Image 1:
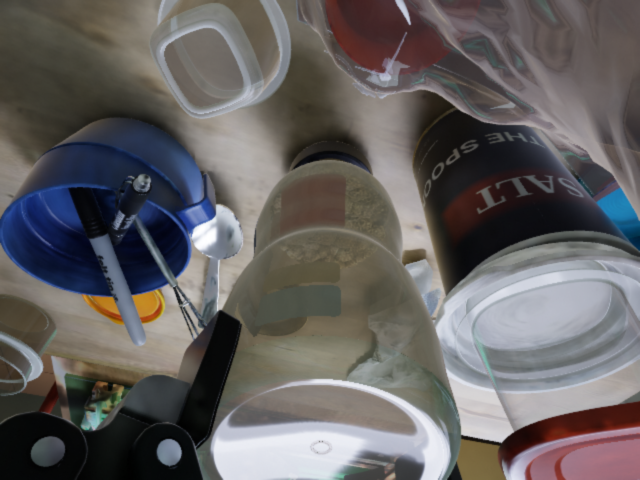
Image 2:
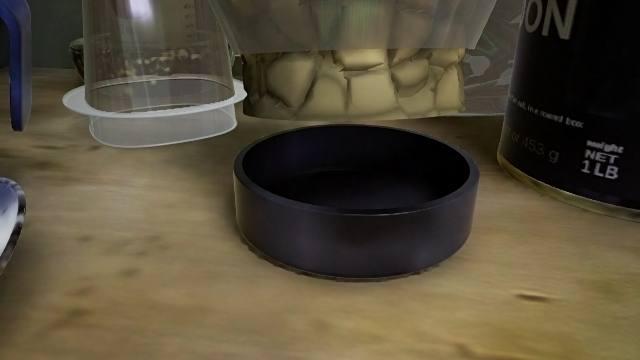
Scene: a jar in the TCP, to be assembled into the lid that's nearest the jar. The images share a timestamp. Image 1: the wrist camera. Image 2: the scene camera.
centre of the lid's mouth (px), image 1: (330, 190)
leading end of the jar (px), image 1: (329, 197)
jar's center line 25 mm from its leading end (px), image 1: (329, 212)
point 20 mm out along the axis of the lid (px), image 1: (330, 206)
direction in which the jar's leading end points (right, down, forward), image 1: [0.03, -0.49, 0.87]
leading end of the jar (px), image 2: (352, 109)
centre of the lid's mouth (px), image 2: (354, 159)
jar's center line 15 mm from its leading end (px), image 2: (352, 50)
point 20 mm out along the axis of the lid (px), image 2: (357, 84)
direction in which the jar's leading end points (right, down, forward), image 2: [0.02, 0.97, 0.23]
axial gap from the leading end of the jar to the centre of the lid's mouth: 1.28 cm
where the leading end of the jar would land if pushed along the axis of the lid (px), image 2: (351, 155)
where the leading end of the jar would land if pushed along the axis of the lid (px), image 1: (330, 187)

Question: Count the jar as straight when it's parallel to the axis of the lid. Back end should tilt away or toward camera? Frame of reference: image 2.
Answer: toward

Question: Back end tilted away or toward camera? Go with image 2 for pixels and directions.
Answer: away

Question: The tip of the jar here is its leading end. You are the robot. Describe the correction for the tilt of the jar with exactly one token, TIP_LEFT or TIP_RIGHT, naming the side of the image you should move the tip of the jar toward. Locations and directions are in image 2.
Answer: TIP_LEFT
